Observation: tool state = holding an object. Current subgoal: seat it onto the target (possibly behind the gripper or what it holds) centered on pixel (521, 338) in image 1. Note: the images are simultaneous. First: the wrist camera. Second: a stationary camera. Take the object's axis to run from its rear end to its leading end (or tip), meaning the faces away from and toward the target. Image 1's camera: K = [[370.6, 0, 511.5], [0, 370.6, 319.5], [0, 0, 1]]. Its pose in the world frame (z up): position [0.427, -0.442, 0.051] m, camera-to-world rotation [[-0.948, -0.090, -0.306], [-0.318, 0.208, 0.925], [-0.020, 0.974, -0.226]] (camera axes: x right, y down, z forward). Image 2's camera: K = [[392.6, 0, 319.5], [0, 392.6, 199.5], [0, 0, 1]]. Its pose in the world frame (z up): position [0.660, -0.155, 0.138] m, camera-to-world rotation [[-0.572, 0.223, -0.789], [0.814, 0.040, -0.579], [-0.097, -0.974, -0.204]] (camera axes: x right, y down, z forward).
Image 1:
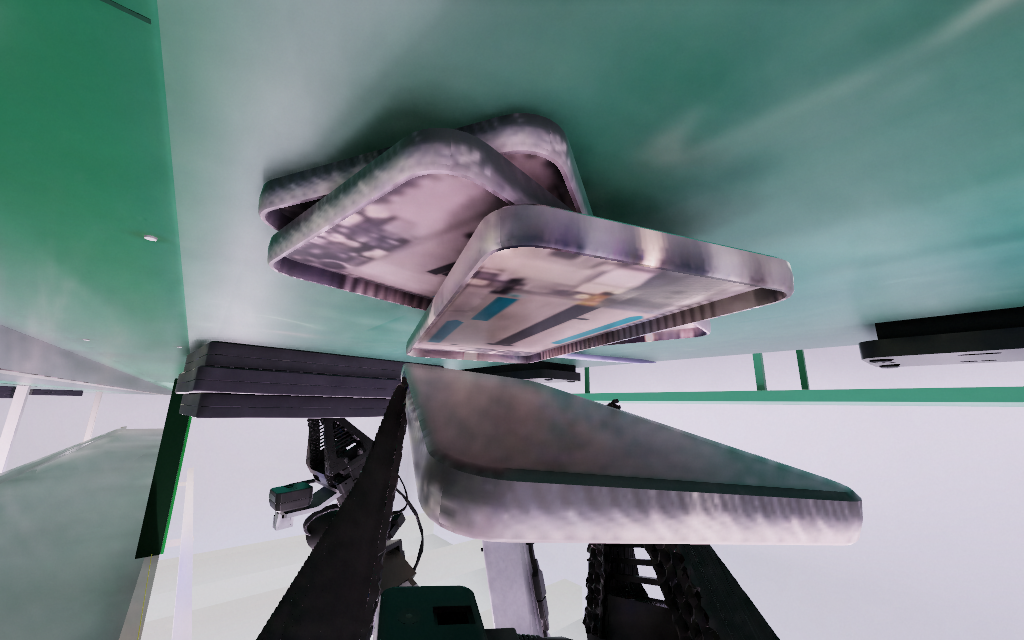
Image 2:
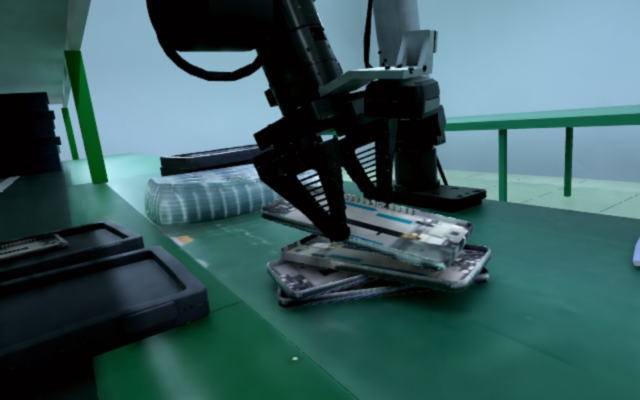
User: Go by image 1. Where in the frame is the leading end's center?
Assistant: (518, 394)
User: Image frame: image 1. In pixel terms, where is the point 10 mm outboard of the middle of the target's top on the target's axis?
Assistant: (521, 363)
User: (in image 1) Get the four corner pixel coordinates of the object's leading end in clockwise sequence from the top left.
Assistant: (402, 361), (533, 380), (890, 497), (435, 467)
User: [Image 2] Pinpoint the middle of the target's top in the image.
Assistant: (377, 248)
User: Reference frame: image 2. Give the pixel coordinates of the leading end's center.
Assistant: (360, 224)
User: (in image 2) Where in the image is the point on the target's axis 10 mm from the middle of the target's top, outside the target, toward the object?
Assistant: (376, 237)
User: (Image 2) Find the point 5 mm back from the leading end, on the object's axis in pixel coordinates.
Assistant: (361, 219)
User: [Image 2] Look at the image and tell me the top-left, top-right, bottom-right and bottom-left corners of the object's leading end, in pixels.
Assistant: (256, 217), (307, 191), (474, 231), (444, 275)
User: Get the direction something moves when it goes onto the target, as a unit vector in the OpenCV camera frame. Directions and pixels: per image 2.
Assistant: [0.10, 0.97, 0.20]
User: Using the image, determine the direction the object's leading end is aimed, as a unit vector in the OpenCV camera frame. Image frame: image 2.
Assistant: [0.01, 0.93, 0.37]
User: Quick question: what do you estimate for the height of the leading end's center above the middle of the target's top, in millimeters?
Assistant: 22
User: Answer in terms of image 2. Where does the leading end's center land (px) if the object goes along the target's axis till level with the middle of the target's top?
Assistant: (362, 249)
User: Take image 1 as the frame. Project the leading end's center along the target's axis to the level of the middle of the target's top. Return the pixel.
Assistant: (519, 332)
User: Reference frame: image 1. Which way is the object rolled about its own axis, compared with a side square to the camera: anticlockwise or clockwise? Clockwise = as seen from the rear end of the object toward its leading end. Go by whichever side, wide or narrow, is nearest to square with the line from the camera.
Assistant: clockwise
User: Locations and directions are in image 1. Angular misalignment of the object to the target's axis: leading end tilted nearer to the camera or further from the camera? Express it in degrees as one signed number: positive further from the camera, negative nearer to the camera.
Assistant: -8
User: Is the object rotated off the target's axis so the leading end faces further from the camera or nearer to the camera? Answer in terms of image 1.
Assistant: nearer
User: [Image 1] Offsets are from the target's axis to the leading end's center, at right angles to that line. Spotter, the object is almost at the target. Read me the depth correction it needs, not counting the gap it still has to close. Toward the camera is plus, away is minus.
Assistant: -12 mm
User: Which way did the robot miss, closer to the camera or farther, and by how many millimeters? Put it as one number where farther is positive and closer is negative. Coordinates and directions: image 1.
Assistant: -12 mm
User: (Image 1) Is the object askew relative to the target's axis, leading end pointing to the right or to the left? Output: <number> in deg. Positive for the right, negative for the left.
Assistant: 8
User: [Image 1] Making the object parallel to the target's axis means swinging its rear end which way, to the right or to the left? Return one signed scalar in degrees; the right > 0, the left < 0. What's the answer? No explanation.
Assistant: 8
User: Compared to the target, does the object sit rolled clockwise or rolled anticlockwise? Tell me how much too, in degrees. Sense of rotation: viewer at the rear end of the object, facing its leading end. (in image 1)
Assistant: 2 deg anticlockwise
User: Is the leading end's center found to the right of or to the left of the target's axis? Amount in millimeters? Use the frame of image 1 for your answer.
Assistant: 1 mm left
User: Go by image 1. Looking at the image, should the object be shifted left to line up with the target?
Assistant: No
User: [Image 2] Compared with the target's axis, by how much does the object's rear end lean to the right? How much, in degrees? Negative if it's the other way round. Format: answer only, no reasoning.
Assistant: 6
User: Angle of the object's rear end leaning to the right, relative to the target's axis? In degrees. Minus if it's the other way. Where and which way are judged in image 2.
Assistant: 6
